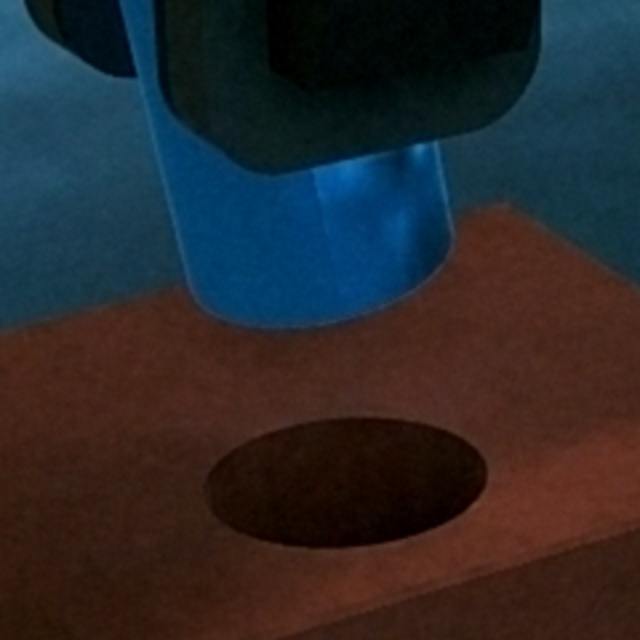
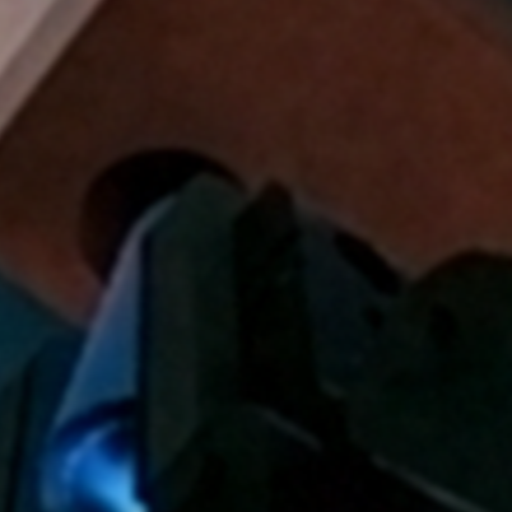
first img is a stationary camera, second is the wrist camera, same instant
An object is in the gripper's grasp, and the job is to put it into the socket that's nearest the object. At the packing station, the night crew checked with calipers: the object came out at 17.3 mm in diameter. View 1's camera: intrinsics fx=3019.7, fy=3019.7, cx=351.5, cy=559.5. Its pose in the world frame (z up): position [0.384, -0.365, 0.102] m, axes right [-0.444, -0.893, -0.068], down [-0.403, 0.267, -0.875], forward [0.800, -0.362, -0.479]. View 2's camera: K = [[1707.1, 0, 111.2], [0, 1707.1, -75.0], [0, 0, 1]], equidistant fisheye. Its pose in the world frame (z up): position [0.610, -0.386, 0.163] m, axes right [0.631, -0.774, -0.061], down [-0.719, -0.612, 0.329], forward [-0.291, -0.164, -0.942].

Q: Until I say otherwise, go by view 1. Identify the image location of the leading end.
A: [322, 262]

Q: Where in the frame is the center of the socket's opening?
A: [345, 480]

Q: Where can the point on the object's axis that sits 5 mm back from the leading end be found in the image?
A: [307, 193]

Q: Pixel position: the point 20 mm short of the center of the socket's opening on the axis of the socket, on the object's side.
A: [323, 191]

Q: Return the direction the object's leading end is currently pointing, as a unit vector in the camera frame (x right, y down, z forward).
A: [0.18, 0.82, 0.54]

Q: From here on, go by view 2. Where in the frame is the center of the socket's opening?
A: [167, 230]

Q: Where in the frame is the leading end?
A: [216, 272]

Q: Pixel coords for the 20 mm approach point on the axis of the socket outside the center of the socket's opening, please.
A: [160, 338]

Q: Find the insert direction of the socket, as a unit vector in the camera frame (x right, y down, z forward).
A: [0.06, -0.33, 0.94]

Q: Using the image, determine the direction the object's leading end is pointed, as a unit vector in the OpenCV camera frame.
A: [0.18, -0.25, 0.95]

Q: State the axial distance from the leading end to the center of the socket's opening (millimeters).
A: 13

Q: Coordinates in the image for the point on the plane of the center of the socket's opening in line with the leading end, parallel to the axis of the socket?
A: [217, 205]

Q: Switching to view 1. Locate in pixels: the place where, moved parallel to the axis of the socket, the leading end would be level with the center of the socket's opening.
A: [336, 441]

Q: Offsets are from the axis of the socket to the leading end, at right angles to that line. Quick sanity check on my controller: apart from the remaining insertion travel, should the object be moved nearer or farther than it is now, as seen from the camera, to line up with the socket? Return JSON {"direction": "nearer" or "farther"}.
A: {"direction": "nearer"}

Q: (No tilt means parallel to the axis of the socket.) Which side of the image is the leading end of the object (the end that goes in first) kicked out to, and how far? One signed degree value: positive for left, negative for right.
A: -7°

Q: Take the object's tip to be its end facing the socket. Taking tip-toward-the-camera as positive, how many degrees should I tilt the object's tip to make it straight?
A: 4 degrees

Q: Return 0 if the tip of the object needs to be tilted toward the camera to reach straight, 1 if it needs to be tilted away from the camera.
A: 0

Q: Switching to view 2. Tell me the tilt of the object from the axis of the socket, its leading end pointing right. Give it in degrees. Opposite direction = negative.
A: 7

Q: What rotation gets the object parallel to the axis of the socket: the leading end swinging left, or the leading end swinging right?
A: Left
